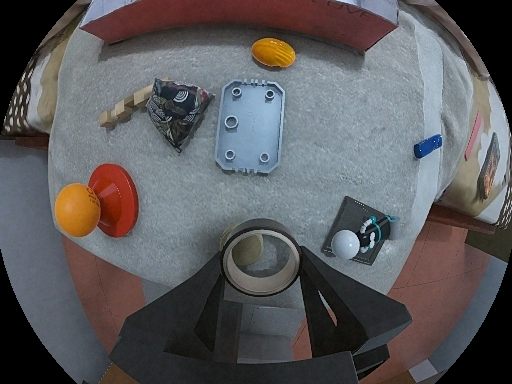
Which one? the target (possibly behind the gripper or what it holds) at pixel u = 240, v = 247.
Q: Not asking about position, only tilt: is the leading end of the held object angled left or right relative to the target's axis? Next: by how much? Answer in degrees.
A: 0°

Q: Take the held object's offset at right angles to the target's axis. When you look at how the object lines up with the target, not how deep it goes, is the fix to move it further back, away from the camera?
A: Yes

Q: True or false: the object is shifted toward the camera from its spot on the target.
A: True
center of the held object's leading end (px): (260, 253)
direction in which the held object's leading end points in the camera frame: [0.01, -0.11, 0.99]
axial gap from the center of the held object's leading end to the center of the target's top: 9.5 mm
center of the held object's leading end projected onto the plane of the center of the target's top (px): (260, 247)
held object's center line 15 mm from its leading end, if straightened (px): (261, 264)
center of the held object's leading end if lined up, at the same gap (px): (239, 253)
